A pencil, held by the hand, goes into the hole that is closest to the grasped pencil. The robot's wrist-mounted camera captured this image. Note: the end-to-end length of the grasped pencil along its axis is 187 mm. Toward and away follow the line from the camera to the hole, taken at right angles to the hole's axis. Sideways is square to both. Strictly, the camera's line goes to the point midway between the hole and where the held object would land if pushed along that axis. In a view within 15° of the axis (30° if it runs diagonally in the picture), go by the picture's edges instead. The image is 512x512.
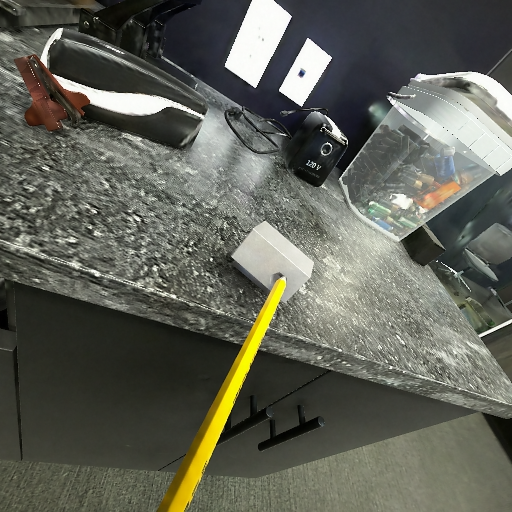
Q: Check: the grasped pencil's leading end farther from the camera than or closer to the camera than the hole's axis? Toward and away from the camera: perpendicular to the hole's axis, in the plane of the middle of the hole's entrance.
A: Closer
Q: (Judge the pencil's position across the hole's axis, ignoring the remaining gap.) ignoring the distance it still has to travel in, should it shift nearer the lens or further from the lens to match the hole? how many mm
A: further from the lens, 6.4 mm
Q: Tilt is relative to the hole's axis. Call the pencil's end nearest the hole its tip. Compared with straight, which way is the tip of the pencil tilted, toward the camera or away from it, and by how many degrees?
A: Toward the camera, 9°
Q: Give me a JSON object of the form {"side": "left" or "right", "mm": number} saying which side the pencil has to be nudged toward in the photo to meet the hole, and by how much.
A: {"side": "left", "mm": 2.6}
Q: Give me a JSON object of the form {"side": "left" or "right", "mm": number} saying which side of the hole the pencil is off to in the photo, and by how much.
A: {"side": "right", "mm": 2.6}
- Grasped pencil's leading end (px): [284, 276]
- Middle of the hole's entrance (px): [278, 280]
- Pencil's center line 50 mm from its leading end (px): [263, 319]
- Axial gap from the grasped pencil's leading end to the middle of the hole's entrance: 2.0 mm
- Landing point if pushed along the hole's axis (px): [285, 275]
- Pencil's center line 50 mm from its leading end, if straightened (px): [268, 308]
